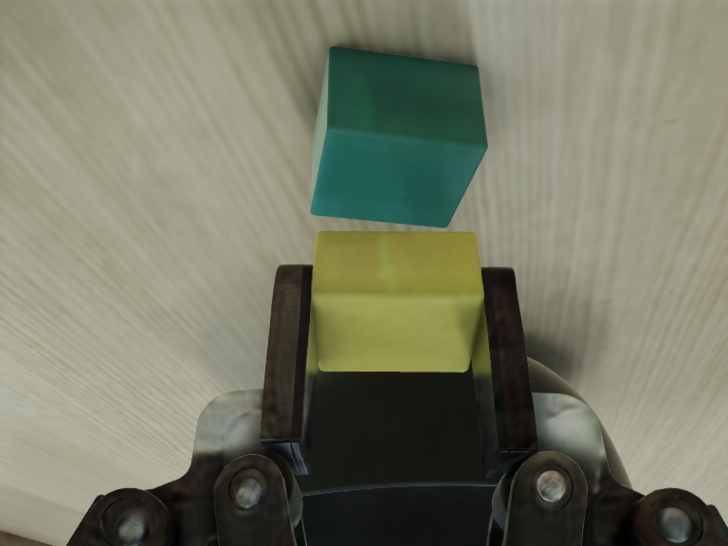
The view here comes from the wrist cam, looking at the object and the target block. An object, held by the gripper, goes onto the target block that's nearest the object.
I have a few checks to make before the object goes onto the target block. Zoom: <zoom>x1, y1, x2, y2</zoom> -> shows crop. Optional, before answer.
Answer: <zoom>220, 30, 560, 370</zoom>
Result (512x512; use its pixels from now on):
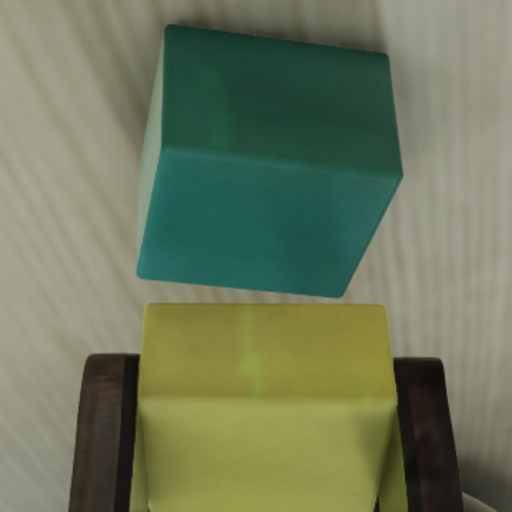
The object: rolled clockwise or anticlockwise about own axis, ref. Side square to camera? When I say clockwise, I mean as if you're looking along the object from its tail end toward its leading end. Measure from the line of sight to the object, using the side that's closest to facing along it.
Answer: Clockwise
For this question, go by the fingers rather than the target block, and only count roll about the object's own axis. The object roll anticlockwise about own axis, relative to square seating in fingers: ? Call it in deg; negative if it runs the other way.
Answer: -1
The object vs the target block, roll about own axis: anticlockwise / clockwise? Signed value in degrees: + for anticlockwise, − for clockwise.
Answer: 10
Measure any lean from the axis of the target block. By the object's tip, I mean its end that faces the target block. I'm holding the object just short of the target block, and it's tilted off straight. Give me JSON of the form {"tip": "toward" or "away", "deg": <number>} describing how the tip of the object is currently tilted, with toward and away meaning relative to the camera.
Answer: {"tip": "away", "deg": 8}
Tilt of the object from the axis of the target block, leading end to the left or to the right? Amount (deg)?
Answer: 0°
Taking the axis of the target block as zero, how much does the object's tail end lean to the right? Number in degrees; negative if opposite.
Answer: 0
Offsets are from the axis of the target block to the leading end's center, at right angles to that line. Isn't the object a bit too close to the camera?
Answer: No
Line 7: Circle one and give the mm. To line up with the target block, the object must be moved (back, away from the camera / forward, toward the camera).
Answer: Forward, toward the camera, 4.0 mm
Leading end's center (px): (262, 364)
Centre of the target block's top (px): (261, 233)
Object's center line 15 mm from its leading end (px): (264, 452)
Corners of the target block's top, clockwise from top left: (160, 147), (407, 176), (343, 302), (133, 282)
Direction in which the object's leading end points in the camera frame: [0.01, -0.79, 0.62]
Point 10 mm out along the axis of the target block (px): (263, 288)
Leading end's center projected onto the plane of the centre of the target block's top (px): (258, 249)
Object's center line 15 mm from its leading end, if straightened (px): (265, 460)
